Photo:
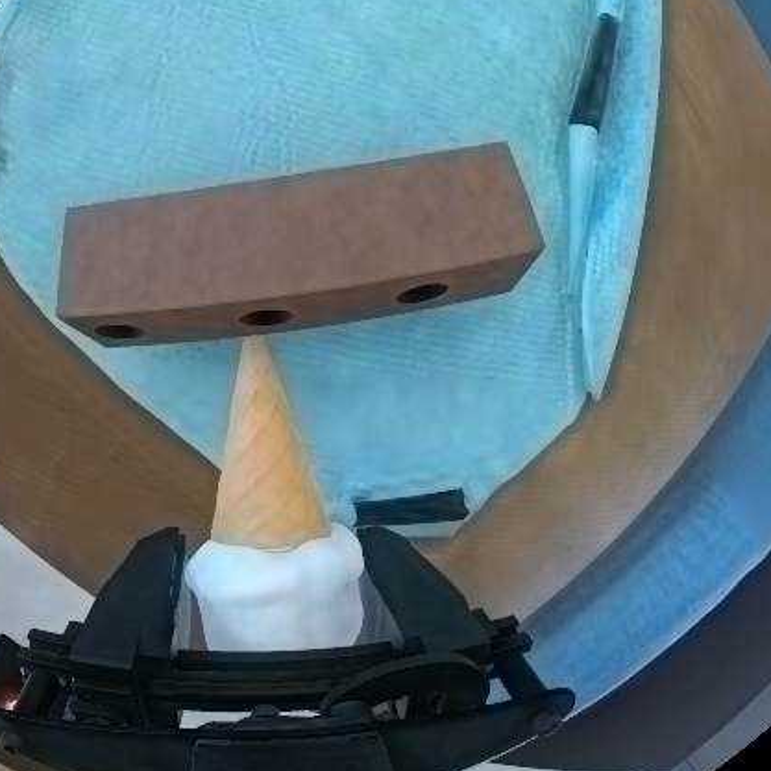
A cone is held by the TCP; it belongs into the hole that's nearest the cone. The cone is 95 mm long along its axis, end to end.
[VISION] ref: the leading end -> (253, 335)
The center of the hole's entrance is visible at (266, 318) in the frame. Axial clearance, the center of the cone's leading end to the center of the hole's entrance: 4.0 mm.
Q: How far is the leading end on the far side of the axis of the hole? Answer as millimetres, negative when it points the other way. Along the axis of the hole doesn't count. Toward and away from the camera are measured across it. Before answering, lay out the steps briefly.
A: Leading end at (253, 335), hole at (266, 318)
Gap along the axis ≈ 4.0 mm
Pushed straight in, it lands at (252, 321)
Its miss has a component of 1.9 px farther from the camera
Scale that way ≈ 1.09 px/mm
Offset = 1.9 / 1.09 = 1.7 mm
Answer: 1.7
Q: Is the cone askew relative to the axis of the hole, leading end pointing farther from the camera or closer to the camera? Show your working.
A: If it were straight, the cone would be seen about 75° from end-on
It's seen about 77° from end-on
Its back end leans 77 - 75 = 2° farther from the camera, so its leading end points closer to the camera
Answer: closer
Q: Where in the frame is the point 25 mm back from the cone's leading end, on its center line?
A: (261, 429)
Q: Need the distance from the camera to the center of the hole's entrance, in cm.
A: 13.8 cm
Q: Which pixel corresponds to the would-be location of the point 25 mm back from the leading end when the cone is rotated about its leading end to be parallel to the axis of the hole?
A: (261, 429)
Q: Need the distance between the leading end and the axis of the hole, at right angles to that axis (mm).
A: 4.2
